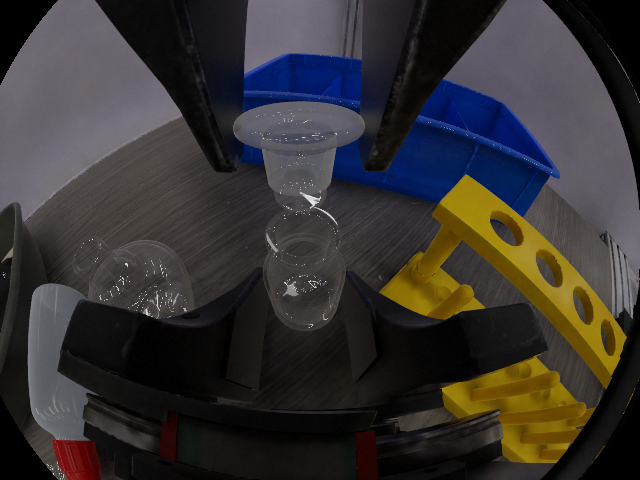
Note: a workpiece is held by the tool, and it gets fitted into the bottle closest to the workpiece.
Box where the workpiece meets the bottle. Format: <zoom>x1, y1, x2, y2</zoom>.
<zoom>210, 50, 410, 250</zoom>
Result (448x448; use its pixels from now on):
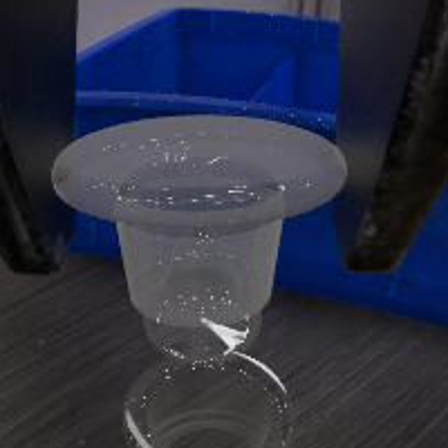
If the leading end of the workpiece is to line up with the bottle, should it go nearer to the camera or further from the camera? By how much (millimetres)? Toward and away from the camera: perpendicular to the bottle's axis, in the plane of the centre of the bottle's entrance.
Nearer, 0.5 mm
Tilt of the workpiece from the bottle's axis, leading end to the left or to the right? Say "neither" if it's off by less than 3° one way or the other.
neither
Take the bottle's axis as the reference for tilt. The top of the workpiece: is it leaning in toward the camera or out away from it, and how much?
Out away from the camera, 9 degrees
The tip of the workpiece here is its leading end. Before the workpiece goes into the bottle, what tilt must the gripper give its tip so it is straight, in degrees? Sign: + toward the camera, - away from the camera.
-9°
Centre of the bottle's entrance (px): [207, 408]
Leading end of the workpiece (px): [200, 288]
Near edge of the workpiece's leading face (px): [201, 328]
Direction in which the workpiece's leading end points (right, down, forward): [-0.03, 0.71, 0.70]
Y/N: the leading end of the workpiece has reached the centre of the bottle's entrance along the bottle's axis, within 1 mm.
No
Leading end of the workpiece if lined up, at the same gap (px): [205, 290]
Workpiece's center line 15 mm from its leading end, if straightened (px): [198, 203]
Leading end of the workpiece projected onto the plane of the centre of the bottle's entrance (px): [204, 406]
